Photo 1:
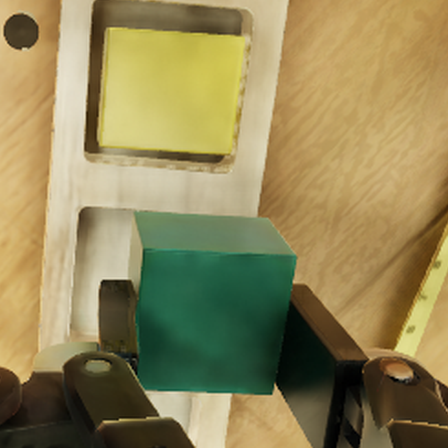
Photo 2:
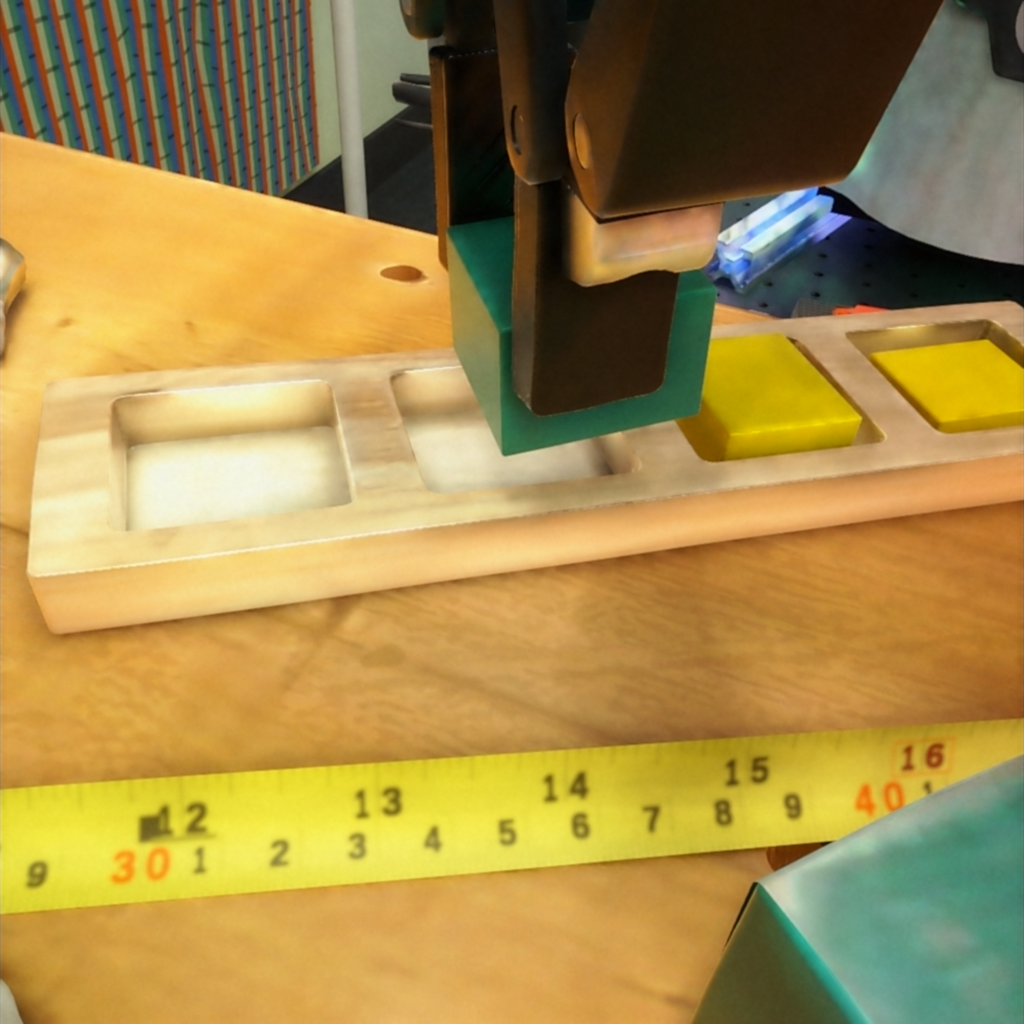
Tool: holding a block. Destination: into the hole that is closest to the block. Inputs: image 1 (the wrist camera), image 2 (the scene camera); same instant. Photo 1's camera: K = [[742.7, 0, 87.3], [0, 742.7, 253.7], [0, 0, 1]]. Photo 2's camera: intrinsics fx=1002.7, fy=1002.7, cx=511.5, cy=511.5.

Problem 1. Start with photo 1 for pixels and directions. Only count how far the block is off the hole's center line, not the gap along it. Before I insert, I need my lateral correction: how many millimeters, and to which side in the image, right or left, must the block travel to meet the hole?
11.8 mm, left

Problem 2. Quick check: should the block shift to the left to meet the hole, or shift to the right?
It should shift to the left.

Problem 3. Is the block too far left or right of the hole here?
right

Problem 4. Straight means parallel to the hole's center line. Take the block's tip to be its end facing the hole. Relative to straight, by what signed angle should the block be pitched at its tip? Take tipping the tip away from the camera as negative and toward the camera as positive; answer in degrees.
-7°

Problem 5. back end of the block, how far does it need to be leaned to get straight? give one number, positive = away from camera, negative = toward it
-7°

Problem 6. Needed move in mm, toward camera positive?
-2.4 mm

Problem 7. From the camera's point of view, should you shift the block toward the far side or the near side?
The far side
